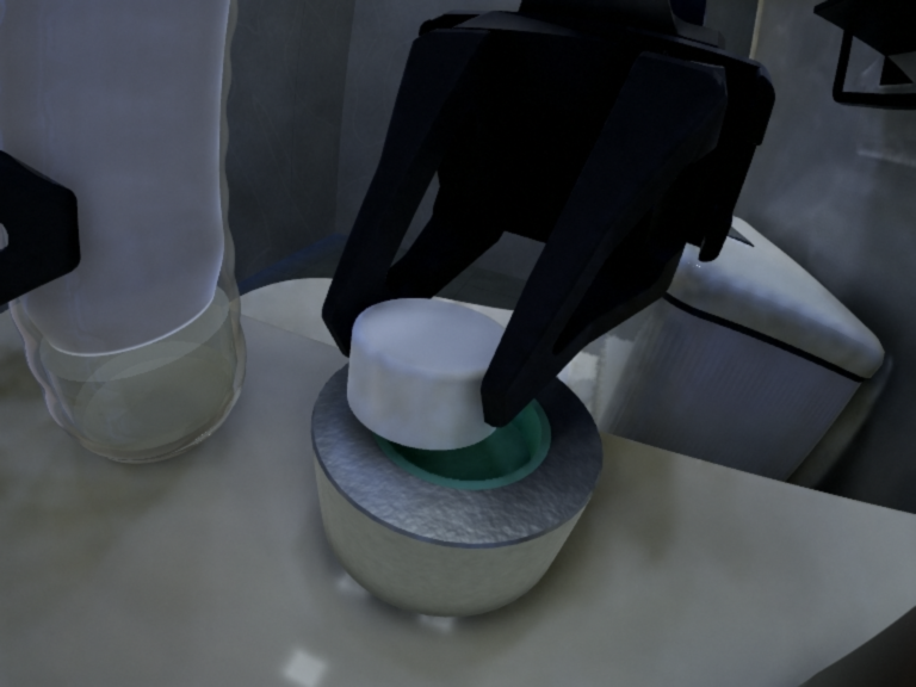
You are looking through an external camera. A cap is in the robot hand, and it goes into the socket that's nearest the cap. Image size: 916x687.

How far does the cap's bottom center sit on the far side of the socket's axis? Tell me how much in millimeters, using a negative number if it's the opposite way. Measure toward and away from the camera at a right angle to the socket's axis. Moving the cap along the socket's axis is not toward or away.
0

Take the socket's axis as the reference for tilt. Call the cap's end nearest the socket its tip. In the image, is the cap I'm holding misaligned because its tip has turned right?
No

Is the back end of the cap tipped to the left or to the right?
right

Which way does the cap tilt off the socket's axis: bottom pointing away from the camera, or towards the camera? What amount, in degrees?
Towards, 5 deg

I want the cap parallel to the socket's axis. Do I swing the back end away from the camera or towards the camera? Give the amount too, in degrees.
Towards, 5 deg

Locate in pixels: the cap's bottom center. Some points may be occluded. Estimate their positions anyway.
(425, 397)

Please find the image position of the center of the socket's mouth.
(461, 417)

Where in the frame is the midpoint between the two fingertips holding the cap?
(406, 372)

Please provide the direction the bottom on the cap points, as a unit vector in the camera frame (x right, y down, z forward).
[-0.18, 0.87, 0.46]

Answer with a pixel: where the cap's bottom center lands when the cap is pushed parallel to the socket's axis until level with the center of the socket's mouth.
(423, 410)
